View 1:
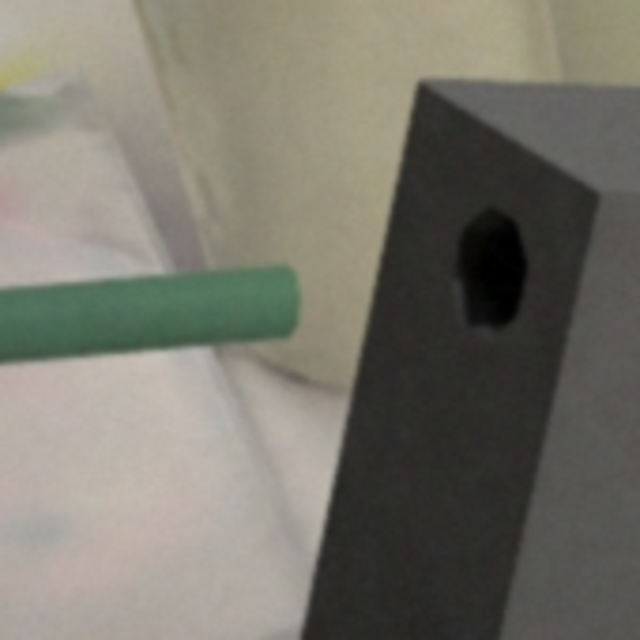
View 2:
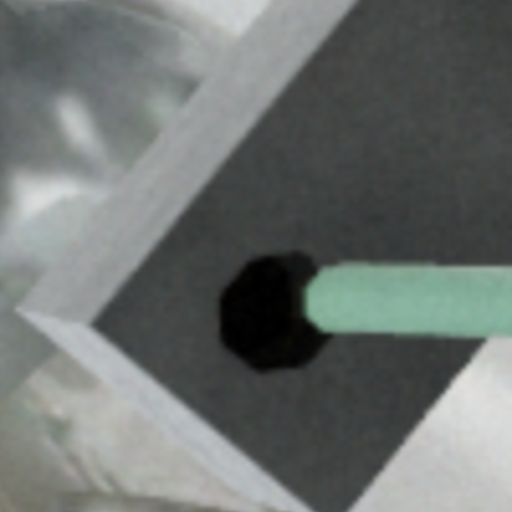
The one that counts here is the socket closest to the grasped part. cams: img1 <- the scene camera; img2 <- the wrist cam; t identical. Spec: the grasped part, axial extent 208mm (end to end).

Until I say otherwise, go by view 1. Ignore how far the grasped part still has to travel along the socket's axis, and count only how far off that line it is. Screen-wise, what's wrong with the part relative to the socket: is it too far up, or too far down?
It's too far down on the screen.

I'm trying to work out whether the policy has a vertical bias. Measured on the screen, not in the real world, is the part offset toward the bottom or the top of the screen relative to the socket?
Bottom

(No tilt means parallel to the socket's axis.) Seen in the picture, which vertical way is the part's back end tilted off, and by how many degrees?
Down, 3.3°

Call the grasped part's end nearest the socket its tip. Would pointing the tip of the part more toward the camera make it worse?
Yes

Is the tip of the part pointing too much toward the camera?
Yes
